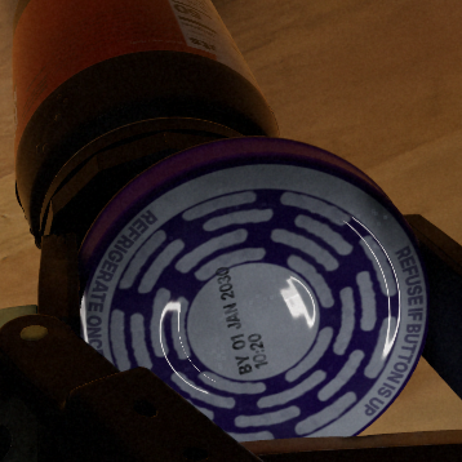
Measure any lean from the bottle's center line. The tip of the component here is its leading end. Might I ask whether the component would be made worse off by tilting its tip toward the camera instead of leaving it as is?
No

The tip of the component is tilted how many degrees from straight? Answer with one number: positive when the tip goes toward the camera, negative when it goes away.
-14.4°

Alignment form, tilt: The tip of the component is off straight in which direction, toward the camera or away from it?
The tip is off straight by 14.4° away from the camera.

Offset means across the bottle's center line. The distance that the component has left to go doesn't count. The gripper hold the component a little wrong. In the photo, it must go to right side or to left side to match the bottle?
Left side

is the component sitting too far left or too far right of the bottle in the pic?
too far right

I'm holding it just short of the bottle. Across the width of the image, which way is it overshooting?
To the right.

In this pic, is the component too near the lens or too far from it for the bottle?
Too near

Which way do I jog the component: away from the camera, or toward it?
away
